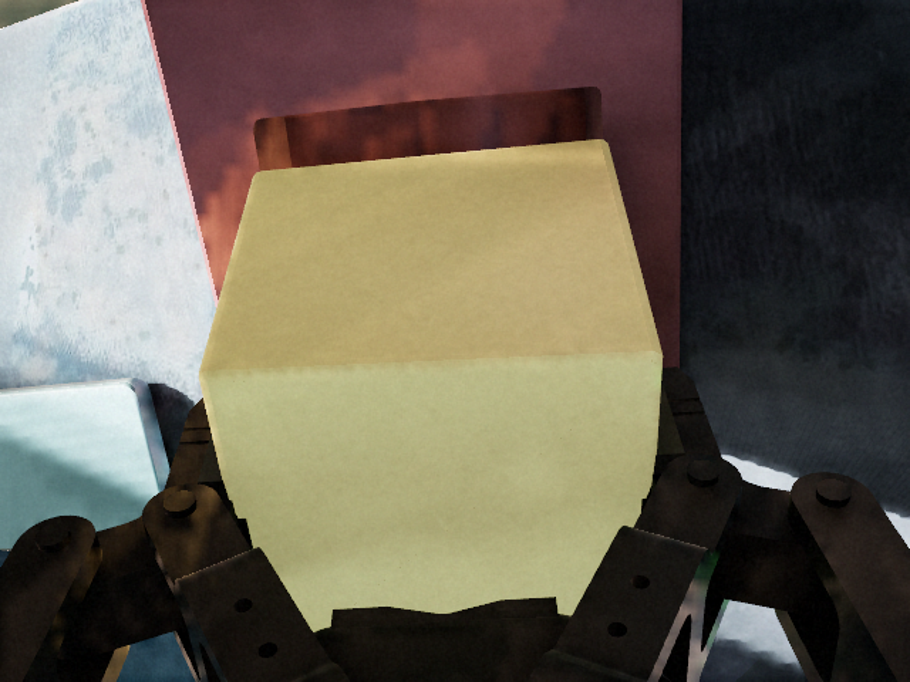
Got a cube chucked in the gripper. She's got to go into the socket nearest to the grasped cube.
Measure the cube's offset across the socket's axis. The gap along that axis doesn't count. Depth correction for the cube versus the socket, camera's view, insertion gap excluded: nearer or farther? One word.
nearer
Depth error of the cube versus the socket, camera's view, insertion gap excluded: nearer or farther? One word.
farther
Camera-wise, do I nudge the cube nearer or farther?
nearer
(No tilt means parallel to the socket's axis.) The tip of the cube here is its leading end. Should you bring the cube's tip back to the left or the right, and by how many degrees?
The right, 1.8°
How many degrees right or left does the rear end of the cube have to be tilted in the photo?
1.8° left.
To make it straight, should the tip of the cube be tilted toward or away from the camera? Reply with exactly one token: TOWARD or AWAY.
AWAY
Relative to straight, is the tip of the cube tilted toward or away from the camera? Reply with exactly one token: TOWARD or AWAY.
TOWARD
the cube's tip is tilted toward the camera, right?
yes
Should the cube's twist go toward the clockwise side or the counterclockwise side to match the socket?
counterclockwise
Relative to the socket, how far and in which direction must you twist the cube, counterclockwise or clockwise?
Twist it 1.5° counterclockwise.
